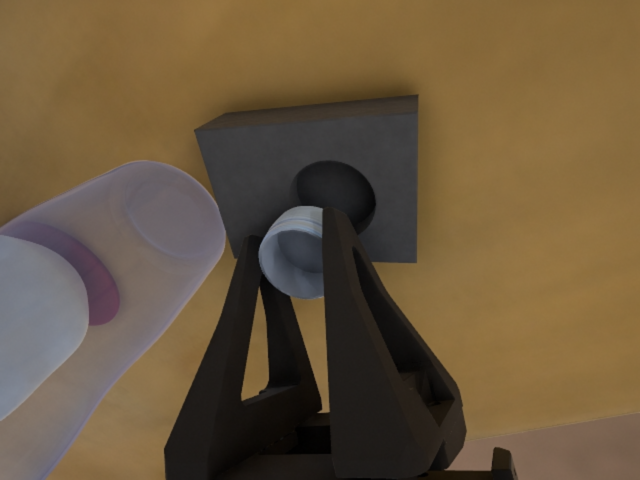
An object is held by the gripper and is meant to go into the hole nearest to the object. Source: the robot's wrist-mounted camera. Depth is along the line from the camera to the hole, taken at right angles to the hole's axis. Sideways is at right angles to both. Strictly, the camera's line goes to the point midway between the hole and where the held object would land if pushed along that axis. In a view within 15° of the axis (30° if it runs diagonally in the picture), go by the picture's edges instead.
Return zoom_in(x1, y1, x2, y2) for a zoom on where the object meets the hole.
zoom_in(150, 90, 410, 350)
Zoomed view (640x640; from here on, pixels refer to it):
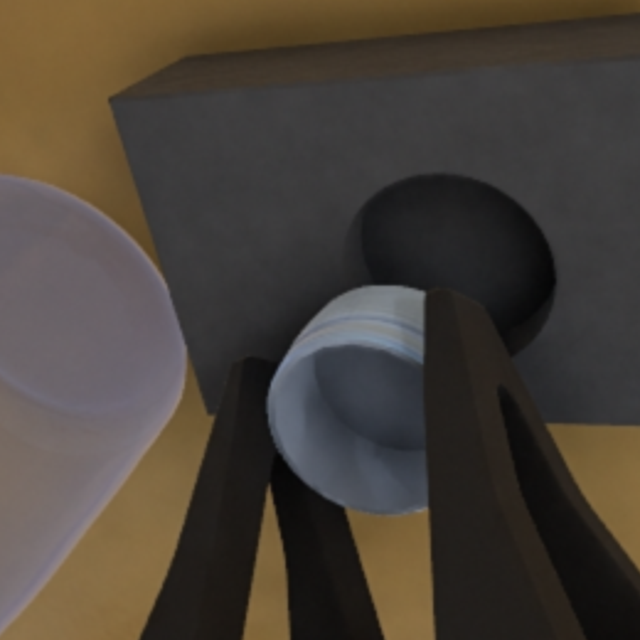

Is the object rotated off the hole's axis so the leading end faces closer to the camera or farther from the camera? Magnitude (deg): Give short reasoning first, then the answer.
Leading end at (400, 371)
10 mm back along its center line: (382, 402)
If it were straight, that would be at (384, 405)
The difference has a component of 2.1 px closer to the camera
At about 4.99 px/mm, that's 2.1 / 4.99 = 0.4 mm
Its tail end leans asin(0.4 / 10) = 2° that way, so its leading end points farther from the camera
Final answer: 2° farther

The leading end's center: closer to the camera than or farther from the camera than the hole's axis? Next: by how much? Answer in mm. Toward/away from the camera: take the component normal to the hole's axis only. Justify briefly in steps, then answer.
Leading end at (400, 371), hole at (446, 278)
Gap along the axis ≈ 2.7 mm
Pushed straight in, it lands at (404, 363)
Its miss has a component of 94.4 px farther from the camera
Scale that way ≈ 5.18 px/mm
Offset = 94.4 / 5.18 = 18.2 mm
Final answer: 18.2 mm farther

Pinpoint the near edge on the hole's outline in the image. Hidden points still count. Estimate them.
(489, 184)

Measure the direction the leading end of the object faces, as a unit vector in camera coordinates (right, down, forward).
[0.26, -0.48, 0.84]

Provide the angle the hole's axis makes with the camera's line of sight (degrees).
29

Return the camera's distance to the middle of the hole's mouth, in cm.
13.8 cm

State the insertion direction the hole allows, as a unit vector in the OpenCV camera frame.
[0.23, -0.53, 0.81]
